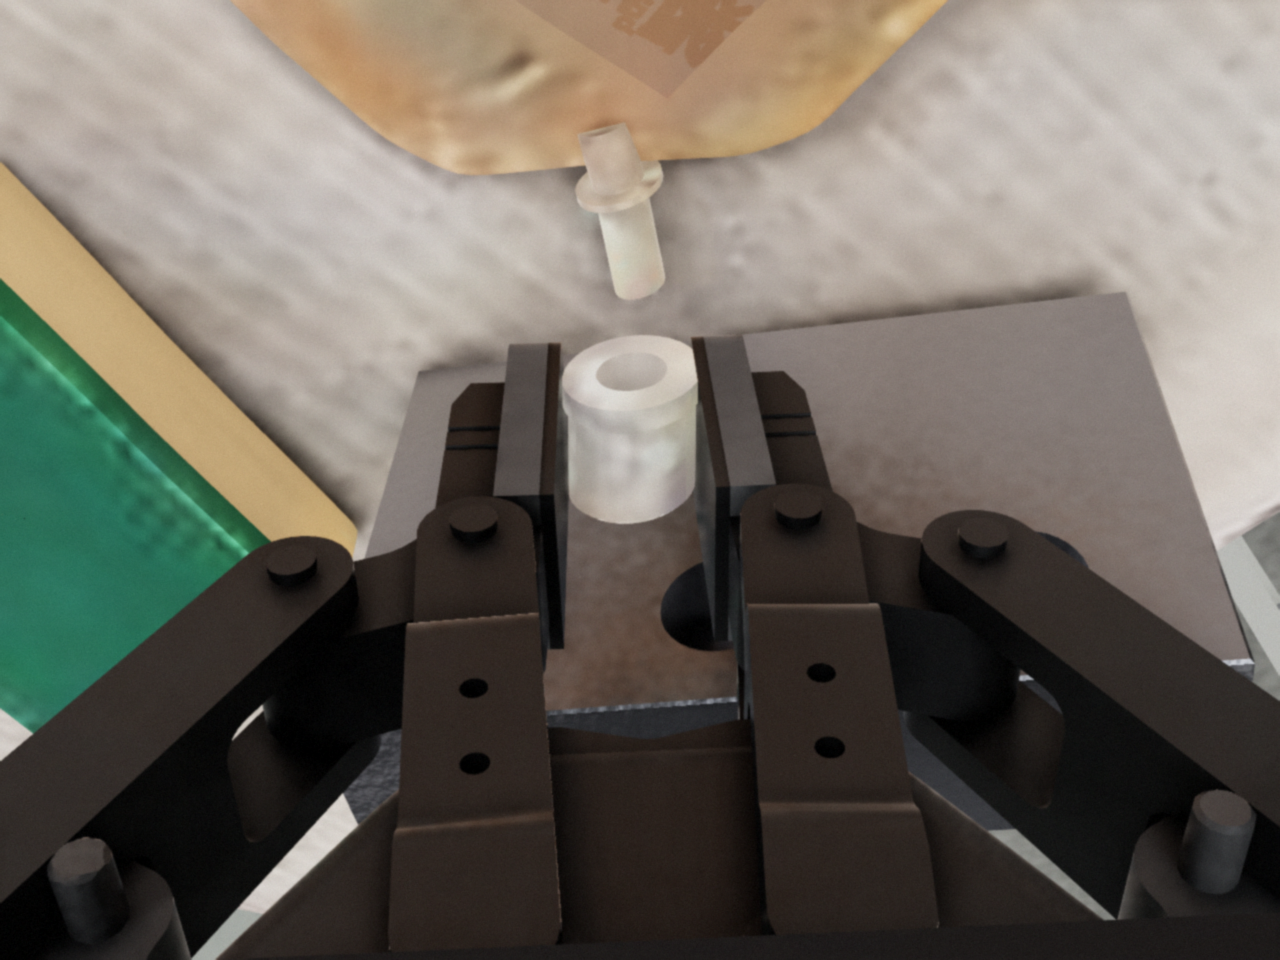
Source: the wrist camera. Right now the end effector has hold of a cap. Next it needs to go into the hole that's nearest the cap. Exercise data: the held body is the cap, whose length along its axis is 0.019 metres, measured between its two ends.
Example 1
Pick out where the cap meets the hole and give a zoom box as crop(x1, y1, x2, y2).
crop(360, 200, 960, 800)
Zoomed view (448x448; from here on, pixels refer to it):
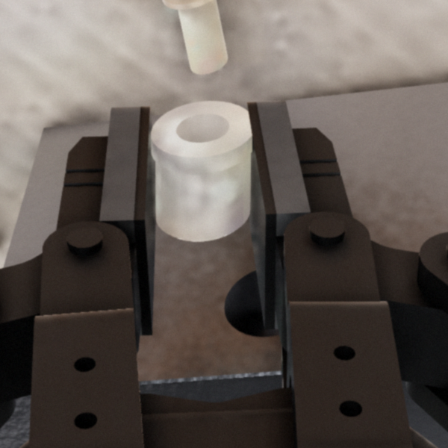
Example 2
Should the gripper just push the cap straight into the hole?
Not yet. Swing the cap's tail end 11° left and 5° to the near side, pivoting on its leading end. Move the cap 9 mm right and 2 mm to the far side. Then slide it straight in.
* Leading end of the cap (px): (201, 219)
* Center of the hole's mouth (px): (270, 300)
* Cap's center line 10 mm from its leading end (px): (201, 170)
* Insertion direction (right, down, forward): [0.18, 0.76, 0.63]
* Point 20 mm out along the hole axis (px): (255, 221)
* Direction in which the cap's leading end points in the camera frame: [-0.01, 0.83, 0.55]
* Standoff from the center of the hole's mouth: 25 mm
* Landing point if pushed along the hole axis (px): (224, 317)
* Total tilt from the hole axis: 12°
